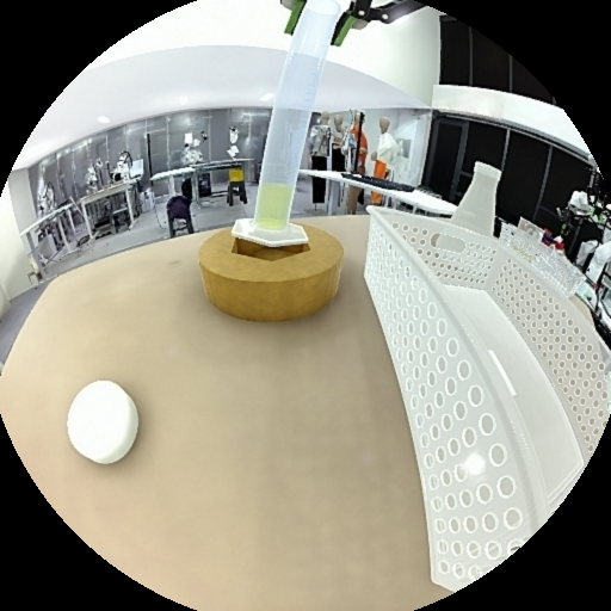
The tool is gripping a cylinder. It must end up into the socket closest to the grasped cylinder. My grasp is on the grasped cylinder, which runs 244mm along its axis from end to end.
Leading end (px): (269,231)
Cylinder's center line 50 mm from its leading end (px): (278,179)
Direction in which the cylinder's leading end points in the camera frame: [-0.20, 0.80, 0.57]
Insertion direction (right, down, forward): [-0.07, 0.78, 0.62]
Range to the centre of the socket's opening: 21.1 cm
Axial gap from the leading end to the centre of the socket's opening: 8.2 mm
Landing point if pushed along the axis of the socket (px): (269,239)
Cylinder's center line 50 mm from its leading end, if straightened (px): (270,179)
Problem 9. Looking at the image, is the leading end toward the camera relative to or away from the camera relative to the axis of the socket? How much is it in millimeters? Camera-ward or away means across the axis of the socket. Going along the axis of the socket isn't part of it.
Can't tell exactly from this view: somewhere between 3.0 mm away and 16.0 mm away. I'd look again from closer, or from another side.
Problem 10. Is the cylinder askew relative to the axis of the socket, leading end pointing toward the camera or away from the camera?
Toward
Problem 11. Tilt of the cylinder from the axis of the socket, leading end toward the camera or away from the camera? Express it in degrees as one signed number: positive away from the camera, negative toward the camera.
-2
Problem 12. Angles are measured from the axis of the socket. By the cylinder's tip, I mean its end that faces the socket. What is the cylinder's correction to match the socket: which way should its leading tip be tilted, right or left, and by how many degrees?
Right, 8 degrees
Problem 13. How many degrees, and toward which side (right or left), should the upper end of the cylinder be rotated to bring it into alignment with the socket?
8° to the left
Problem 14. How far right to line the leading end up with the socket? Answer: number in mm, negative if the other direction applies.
0.9
